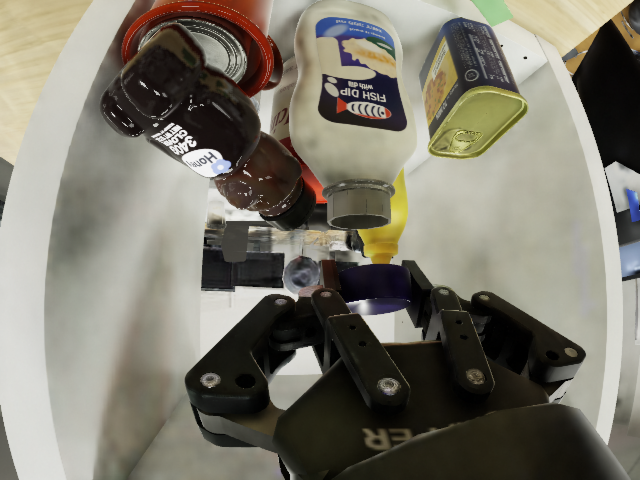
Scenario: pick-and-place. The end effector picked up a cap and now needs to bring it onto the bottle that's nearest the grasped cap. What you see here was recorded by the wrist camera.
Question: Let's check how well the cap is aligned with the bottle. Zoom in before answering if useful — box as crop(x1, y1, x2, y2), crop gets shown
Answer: crop(300, 190, 450, 340)
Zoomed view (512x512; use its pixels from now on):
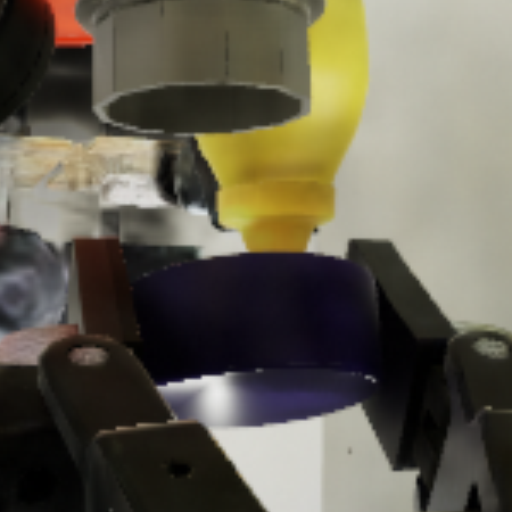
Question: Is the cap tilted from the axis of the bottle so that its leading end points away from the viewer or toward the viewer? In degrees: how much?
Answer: away, 15 deg
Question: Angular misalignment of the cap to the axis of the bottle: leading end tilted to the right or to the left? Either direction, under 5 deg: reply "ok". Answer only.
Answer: ok
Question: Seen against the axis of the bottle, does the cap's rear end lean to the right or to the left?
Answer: right
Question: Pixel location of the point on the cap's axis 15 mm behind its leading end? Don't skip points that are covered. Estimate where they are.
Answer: [249, 390]
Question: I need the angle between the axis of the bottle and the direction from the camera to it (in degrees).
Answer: 76 deg
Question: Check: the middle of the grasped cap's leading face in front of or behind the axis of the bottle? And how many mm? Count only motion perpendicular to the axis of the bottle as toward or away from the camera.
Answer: Can't tell exactly from this view: somewhere between 3.0 mm in front and 7.0 mm behind. A closer look or another angle would help.
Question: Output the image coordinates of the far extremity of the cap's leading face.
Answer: [243, 333]
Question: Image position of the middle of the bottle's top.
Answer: [203, 111]
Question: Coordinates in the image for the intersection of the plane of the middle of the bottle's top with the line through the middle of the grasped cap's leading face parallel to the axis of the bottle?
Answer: [239, 110]
